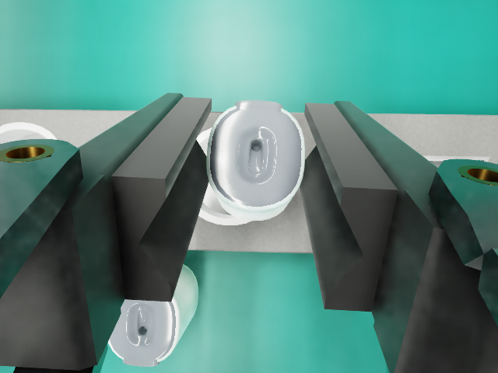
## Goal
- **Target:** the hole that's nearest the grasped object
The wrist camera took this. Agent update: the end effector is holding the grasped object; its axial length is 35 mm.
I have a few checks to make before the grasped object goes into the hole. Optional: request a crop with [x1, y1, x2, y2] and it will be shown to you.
[180, 60, 380, 260]
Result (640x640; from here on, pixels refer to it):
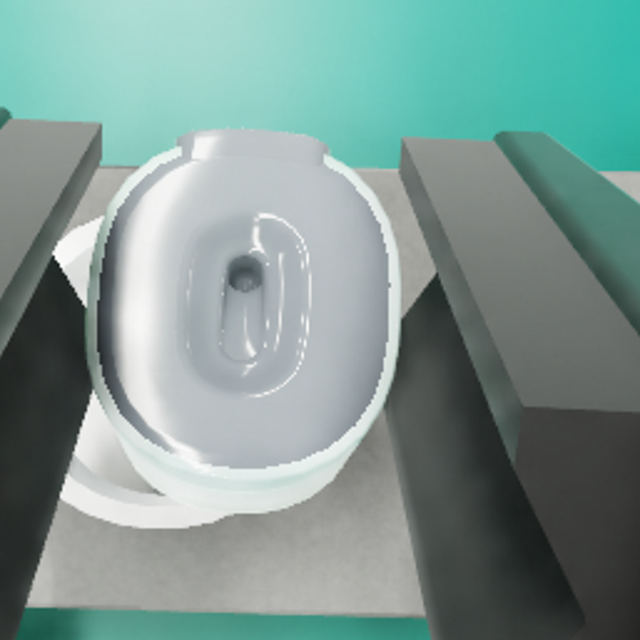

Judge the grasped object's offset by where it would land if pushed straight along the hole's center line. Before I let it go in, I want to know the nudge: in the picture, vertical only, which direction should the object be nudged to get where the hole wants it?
Up

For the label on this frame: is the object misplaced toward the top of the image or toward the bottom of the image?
Bottom
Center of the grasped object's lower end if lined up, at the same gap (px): (153, 368)

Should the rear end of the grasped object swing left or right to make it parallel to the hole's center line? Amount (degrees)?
Left, 2 deg
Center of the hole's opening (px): (158, 369)
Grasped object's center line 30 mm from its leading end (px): (242, 316)

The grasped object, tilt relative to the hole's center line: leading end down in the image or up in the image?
Down
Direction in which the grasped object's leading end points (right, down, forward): [0.00, 0.15, 0.99]
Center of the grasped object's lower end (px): (239, 376)
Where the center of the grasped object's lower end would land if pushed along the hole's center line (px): (240, 376)
